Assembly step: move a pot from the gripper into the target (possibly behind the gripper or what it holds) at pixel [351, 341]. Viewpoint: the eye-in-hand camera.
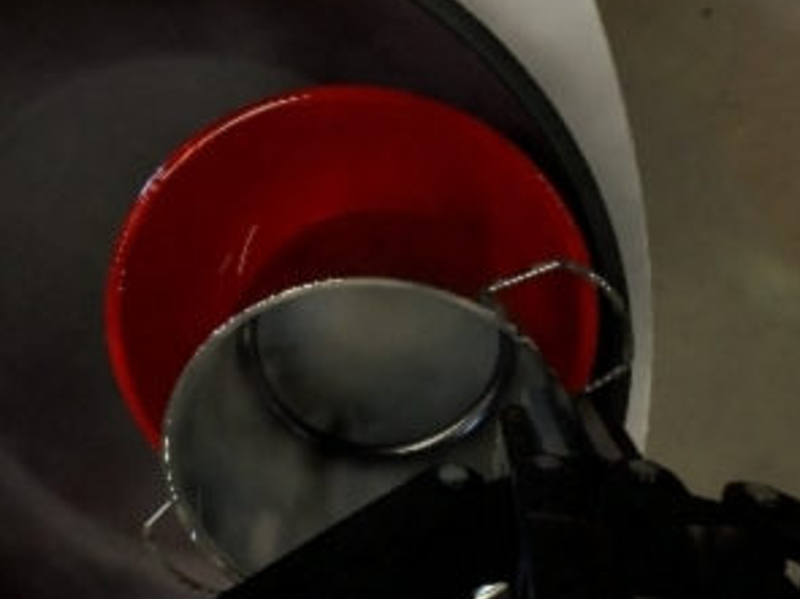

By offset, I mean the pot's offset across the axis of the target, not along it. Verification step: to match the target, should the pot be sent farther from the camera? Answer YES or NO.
YES
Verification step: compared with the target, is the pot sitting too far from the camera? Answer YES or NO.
NO
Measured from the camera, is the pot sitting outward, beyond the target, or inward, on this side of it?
Inward
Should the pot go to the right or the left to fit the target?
It should go to the left.
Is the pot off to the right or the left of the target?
It's off to the right.
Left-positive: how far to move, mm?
8.8 mm
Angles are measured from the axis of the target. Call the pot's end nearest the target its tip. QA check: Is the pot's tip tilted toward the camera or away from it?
The tip is tilted 3° toward the camera.
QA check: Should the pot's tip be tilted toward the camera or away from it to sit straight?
The tip should be tilted 3° away from the camera.
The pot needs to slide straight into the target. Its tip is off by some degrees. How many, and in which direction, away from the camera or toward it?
3 degrees, toward the camera.
